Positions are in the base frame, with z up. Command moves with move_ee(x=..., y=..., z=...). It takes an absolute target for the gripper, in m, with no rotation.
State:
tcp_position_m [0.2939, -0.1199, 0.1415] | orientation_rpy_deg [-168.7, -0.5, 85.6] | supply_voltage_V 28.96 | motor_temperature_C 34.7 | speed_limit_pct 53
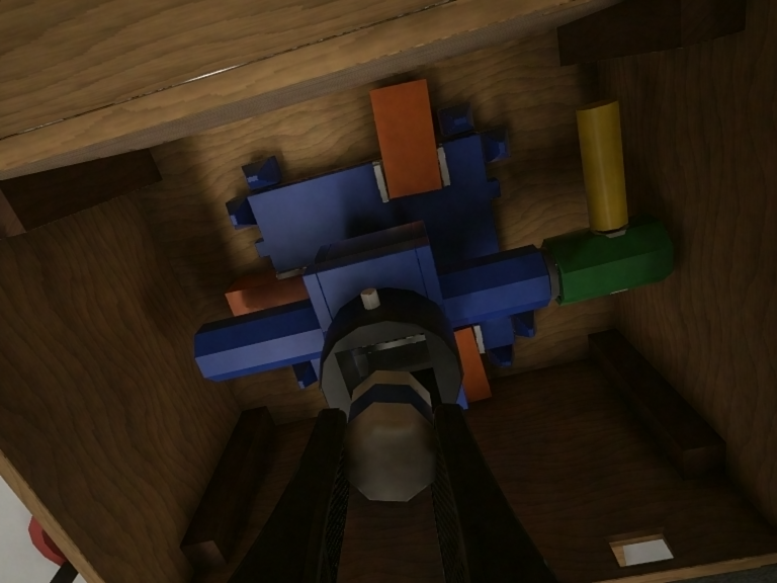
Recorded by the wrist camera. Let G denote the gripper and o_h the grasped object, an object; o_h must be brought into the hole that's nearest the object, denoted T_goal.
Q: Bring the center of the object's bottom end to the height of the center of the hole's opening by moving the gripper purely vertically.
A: move_ee(x=0.2939, y=-0.1199, z=0.1325)
